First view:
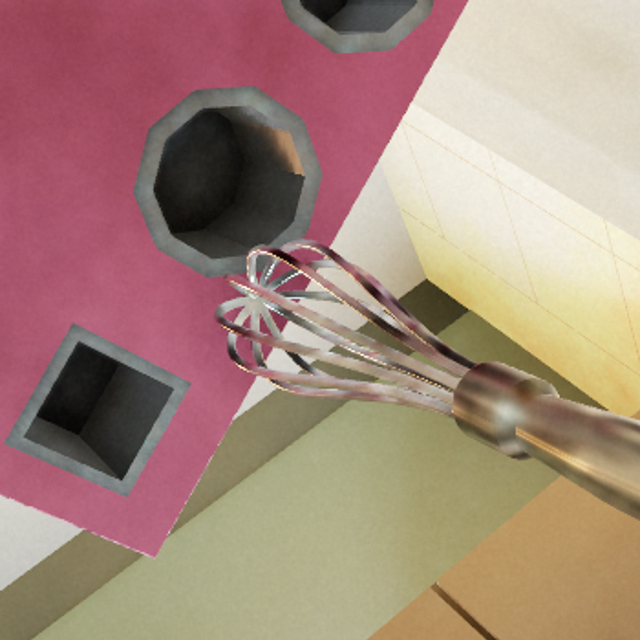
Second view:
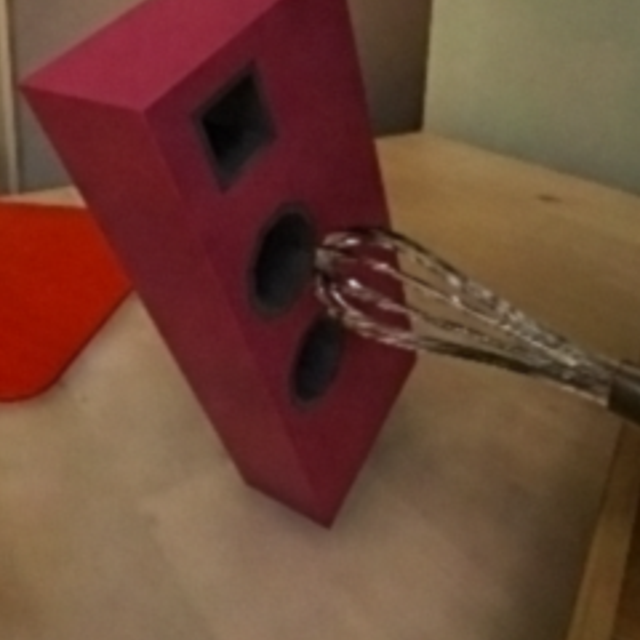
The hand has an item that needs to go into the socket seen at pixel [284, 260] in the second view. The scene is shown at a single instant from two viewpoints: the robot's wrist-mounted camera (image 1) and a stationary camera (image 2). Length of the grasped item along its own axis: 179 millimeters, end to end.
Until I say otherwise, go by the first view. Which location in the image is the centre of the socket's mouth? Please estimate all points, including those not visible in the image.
x=231, y=182

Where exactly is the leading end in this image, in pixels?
x=256, y=296

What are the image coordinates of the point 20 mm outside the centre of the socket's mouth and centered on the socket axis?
x=282, y=198

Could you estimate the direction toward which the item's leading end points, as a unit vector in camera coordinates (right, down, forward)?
[-0.61, -0.27, 0.75]

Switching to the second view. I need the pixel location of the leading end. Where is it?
x=320, y=257

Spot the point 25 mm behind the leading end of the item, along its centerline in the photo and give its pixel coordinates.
x=434, y=306

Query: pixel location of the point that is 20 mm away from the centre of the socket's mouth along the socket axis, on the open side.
x=362, y=286

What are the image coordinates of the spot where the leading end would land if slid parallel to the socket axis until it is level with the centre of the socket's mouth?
x=256, y=237

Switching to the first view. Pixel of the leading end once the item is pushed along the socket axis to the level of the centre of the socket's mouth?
x=218, y=278

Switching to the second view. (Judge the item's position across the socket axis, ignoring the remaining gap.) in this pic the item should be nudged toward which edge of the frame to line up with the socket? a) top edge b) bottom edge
b

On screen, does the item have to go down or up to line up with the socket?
Down

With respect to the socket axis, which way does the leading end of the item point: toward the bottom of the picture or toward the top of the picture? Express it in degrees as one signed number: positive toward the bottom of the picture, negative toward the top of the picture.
-5

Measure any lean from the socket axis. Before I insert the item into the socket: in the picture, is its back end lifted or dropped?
Dropped

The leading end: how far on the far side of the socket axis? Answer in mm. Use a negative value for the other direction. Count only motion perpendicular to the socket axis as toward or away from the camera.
-13.4

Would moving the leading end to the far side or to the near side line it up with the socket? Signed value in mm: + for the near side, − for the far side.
-13.4

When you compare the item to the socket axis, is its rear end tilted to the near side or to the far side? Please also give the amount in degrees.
2° to the near side

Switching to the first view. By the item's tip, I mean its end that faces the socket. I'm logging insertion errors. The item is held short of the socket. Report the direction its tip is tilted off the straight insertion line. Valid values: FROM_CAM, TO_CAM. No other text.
TO_CAM

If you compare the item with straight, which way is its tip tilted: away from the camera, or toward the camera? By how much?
Toward the camera, 5 degrees
